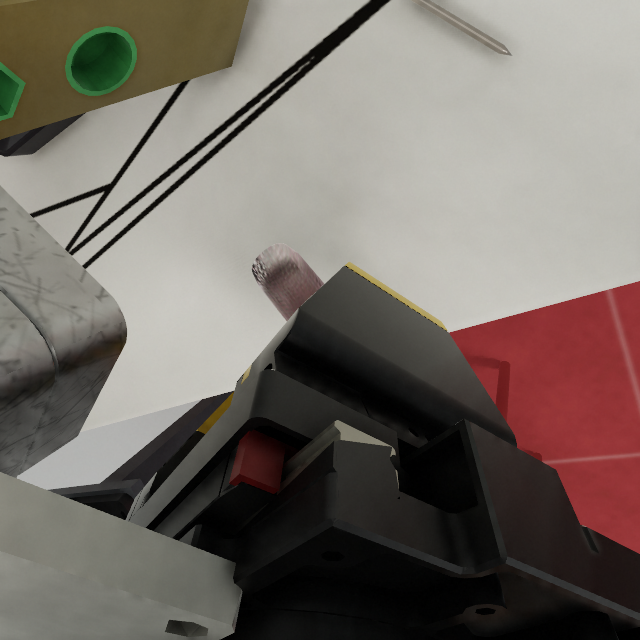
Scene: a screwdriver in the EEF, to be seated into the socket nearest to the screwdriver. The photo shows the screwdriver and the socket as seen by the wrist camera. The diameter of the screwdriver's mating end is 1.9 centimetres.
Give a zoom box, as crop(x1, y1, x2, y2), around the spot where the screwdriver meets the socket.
crop(0, 0, 390, 390)
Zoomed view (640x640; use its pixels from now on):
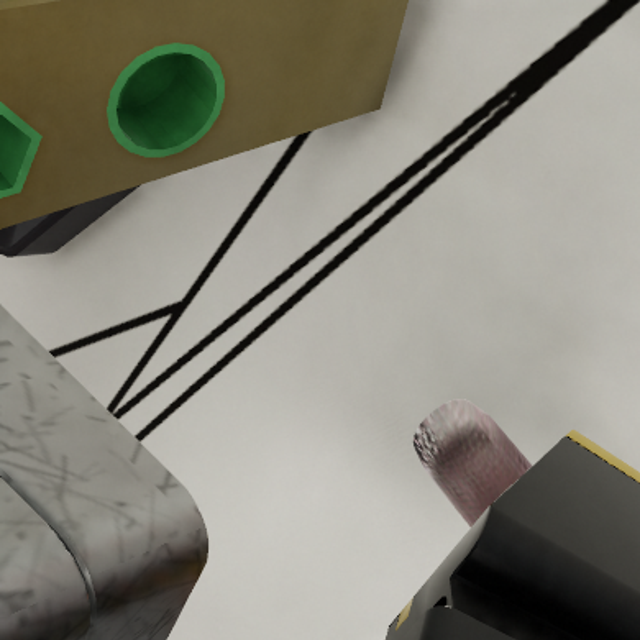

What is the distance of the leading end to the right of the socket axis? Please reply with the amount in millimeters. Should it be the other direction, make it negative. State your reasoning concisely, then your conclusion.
Leading end at (437, 419), socket at (169, 104)
Gap along the axis ≈ 91.9 mm
Pushed straight in, it lands at (169, 104)
Its miss has a component of 0.1 px right
Scale that way ≈ 4.48 px/mm
Offset = 0.1 / 4.48 = 0.0 mm
So: 0.0

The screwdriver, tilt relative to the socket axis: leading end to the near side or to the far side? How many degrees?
14° to the far side

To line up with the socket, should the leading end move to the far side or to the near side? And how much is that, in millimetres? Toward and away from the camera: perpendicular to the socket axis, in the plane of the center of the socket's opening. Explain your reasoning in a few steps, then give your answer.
Leading end at (437, 419), socket at (169, 104)
Gap along the axis ≈ 91.9 mm
Pushed straight in, it lands at (169, 104)
Its miss has a component of 0.6 px to the far side
Scale that way ≈ 3.61 px/mm
Offset = 0.6 / 3.61 = 0.2 mm
So: 0.2 mm to the near side

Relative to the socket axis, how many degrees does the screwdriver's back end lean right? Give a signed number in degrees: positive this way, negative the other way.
-1

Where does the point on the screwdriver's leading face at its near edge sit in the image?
(427, 407)

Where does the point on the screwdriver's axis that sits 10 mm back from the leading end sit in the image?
(464, 451)

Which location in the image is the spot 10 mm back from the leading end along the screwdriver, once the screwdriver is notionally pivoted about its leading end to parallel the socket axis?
(466, 452)

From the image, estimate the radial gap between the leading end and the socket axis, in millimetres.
0.2
